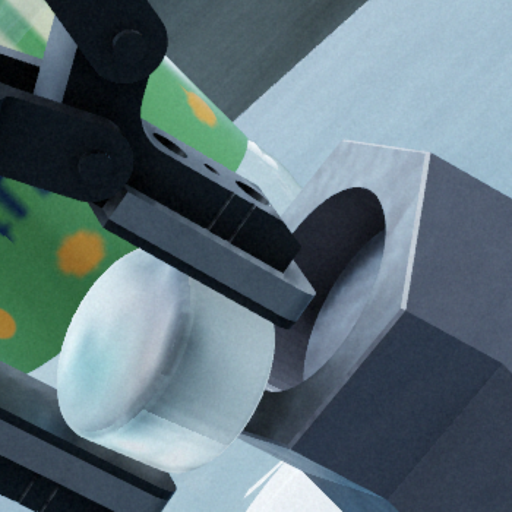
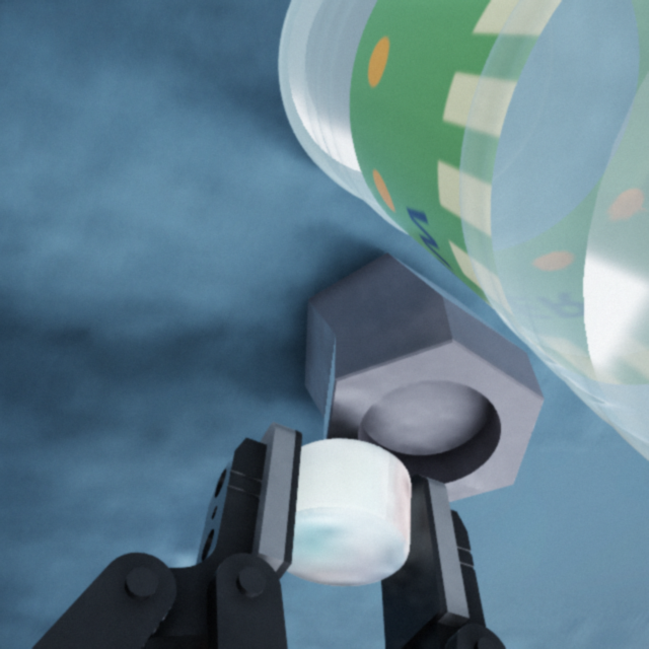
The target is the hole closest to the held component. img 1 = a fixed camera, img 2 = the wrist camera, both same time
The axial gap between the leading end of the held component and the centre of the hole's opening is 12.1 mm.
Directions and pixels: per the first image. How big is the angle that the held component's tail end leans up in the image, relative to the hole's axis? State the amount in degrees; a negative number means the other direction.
-1
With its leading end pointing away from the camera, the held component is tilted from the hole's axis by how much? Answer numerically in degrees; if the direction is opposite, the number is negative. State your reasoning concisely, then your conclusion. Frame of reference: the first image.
If it were straight, the held component would be seen about 64° from end-on
It's seen about 57° from end-on
Its tail end leans 64 - 57 = 7° closer to the camera, so its leading end points farther from the camera
Answer: 7
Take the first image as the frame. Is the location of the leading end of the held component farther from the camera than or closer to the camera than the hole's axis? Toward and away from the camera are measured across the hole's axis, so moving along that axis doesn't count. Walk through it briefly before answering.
The first image: leading end at (211, 380), hole at (315, 288)
The second image: leading end at (344, 478), hole at (428, 435)
Let g be the gap along the axis, d the offset away from the first image's camera, and s the offset downward in the first image
s ≈ 20.3 mm
In the first image it looks 7.4 mm out along the axis: 0.9 g + 0.44 d - 0.01 s = 7.4
In the second image it looks 7.5 mm out along the axis: 0.69 g - 0.67 d - 0.28 s = 7.5
Solving: g = 12.0 mm, d = -7.3 mm
Answer: Closer
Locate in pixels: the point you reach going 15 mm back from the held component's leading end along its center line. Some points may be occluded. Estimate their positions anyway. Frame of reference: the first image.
(137, 344)
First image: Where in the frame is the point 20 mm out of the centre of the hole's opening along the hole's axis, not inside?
(214, 233)
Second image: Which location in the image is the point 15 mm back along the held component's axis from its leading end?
(340, 533)
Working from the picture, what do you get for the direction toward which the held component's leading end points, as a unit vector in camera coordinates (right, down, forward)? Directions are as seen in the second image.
[0.08, -0.65, 0.76]
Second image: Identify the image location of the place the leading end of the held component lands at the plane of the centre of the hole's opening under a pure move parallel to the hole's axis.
(344, 443)
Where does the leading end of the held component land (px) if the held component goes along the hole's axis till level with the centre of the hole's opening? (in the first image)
(273, 412)
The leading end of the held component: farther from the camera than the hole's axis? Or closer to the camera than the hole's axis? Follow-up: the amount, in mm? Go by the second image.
Farther, 0.9 mm
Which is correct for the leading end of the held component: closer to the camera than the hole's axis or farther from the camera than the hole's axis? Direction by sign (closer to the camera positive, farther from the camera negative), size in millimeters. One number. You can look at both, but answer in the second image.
-0.9
